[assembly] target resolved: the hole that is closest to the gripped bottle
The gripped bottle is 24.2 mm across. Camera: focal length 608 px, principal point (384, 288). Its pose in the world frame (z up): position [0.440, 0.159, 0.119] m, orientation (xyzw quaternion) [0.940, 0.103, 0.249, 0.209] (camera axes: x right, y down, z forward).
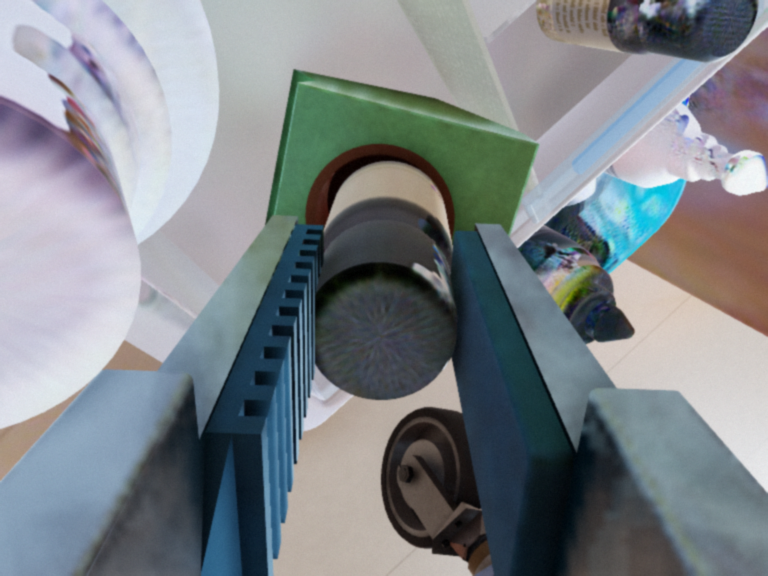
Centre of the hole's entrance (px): (379, 220)
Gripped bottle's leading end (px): (388, 216)
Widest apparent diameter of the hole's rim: 129 px
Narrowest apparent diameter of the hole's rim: 125 px
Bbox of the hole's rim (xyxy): [315, 154, 444, 281]
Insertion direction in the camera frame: [0.06, -0.34, 0.94]
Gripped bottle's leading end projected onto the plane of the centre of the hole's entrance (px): (389, 213)
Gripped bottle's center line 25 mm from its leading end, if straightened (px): (381, 248)
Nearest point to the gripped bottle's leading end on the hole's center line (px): (378, 223)
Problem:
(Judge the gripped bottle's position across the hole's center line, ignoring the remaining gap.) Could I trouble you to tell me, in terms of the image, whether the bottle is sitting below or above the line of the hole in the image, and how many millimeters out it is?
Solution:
Above, 1.6 mm
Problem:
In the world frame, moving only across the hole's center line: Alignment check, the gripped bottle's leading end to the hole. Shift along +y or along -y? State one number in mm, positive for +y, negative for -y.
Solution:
-2.2
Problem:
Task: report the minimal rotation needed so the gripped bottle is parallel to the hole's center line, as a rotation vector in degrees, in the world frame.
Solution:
[-1, -2, -1]
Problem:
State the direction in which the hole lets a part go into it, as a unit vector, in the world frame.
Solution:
[0.50, 0.00, -0.87]
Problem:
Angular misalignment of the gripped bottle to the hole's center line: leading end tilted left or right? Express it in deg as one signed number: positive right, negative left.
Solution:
-2
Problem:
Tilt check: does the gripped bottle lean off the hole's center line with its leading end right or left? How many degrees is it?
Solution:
2° left
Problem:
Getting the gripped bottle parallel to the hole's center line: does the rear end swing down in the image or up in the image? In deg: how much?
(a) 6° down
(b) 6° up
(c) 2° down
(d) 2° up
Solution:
d
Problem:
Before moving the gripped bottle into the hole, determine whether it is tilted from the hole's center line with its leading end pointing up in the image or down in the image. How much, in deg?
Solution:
2° up
